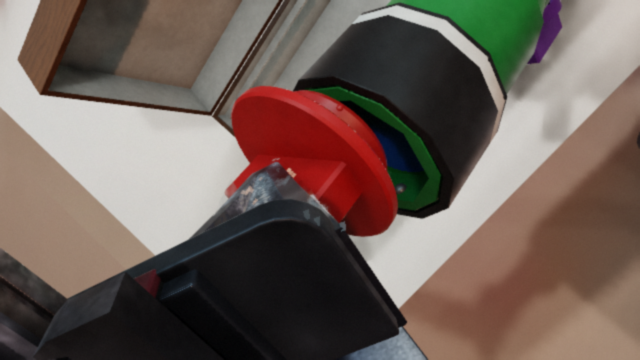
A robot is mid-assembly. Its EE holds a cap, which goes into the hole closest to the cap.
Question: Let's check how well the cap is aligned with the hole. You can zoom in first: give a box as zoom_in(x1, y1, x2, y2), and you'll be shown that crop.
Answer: zoom_in(200, 0, 520, 320)
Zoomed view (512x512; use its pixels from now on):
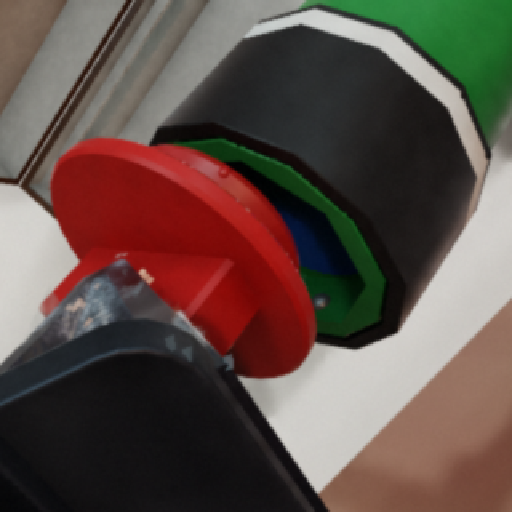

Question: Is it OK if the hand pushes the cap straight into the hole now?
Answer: No. Swing the cap's tail end 2 degrees further from the camera, pivoting on its leading end. Move the cap 10.0 mm to the right and 2.4 mm further from the camera. Then slide it straight in.
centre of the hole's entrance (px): (261, 246)
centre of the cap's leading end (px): (211, 226)
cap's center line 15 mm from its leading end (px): (166, 280)
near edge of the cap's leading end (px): (248, 175)
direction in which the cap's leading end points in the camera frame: [0.57, -0.70, 0.44]
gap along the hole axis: 5.0 mm
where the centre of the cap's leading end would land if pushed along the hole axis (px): (226, 209)
